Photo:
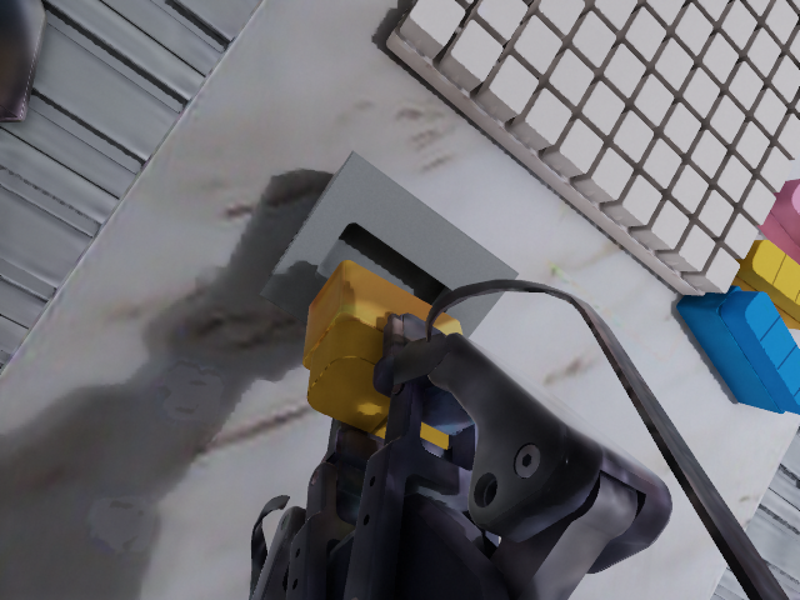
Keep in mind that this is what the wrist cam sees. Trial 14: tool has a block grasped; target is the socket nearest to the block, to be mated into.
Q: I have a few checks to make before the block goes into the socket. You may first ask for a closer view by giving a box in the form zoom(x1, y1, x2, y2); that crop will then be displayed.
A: zoom(240, 160, 520, 440)
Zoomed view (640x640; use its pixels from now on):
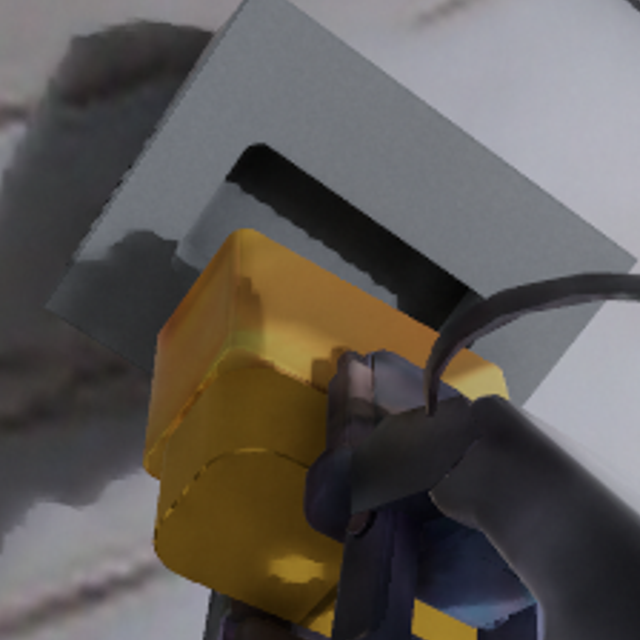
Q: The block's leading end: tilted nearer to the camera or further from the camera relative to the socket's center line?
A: nearer
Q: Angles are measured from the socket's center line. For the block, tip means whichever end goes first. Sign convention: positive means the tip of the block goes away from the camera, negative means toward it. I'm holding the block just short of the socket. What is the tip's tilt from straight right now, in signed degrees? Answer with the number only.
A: -18
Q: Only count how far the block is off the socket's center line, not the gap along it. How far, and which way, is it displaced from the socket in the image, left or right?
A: 1.6 mm left
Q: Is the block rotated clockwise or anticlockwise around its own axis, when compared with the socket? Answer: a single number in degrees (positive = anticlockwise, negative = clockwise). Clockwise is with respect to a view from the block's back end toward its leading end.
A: +2
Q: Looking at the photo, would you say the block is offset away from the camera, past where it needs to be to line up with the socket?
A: Yes
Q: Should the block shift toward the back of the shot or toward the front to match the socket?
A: Toward the front
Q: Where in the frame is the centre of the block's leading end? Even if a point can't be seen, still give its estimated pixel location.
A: (334, 358)
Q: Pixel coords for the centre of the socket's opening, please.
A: (335, 287)
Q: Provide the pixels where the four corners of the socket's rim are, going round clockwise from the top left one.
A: (254, 135), (500, 308), (409, 427), (164, 266)
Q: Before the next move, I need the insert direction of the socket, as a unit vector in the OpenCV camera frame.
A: [-0.06, -0.28, 0.96]
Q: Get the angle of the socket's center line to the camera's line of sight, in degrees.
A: 15
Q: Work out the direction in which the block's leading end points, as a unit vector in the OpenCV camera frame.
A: [-0.07, -0.56, 0.83]
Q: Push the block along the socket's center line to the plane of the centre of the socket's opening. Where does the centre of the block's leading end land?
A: (331, 320)
